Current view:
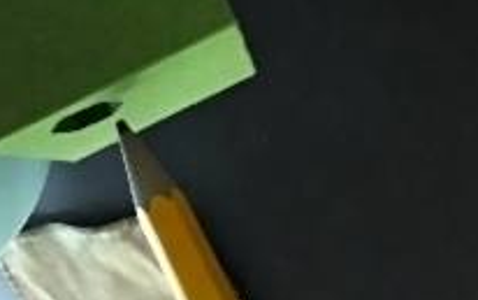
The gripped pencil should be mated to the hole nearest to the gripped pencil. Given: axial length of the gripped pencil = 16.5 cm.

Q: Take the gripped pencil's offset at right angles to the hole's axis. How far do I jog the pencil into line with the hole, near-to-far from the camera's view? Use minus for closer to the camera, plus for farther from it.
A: +6.9 mm

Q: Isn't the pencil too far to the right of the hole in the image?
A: Yes

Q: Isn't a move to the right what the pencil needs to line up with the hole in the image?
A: No

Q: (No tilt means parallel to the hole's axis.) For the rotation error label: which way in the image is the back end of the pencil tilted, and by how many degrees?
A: Right, 5°

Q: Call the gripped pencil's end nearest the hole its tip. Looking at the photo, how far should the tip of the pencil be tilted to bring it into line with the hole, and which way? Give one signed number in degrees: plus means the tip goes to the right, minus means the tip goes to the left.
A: 5°
